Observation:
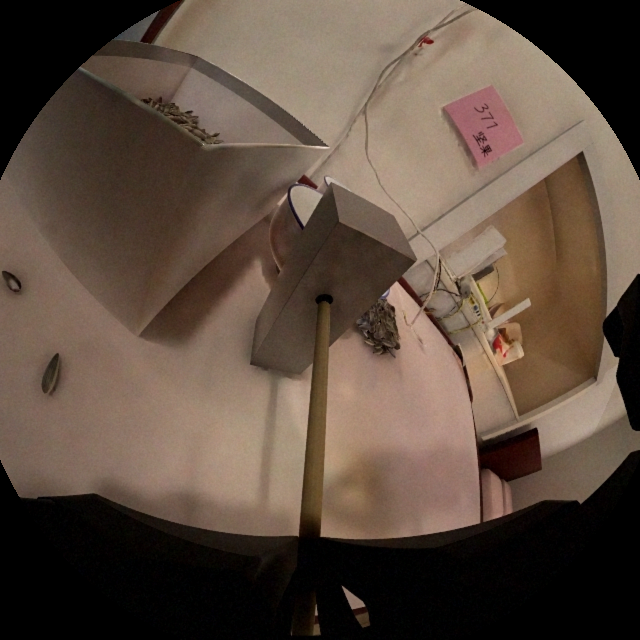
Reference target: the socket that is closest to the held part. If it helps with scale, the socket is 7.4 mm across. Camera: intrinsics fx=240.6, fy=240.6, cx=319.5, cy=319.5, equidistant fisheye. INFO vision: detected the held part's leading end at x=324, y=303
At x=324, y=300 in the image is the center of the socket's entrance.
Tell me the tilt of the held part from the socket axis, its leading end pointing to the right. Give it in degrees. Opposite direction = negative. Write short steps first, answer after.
Leading end at x=324, y=303
50 mm back along its center line: x=317, y=413
If it were straight, that would be at x=330, y=412
The difference has a component of 13.1 px to the left
At about 2.83 px/mm, that's 13.1 / 2.83 = 4.6 mm
Its tail end leans asin(4.6 / 50) = 5° that way, so its leading end points to the right
Answer: 5
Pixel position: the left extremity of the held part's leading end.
x=318, y=303
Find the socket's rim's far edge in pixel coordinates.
x=324, y=305
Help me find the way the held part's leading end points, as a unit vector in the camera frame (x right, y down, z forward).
[0.06, -0.81, 0.58]
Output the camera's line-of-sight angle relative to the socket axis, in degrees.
48 degrees
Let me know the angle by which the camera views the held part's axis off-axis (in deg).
50 degrees
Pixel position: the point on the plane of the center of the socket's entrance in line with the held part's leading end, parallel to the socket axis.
x=324, y=301
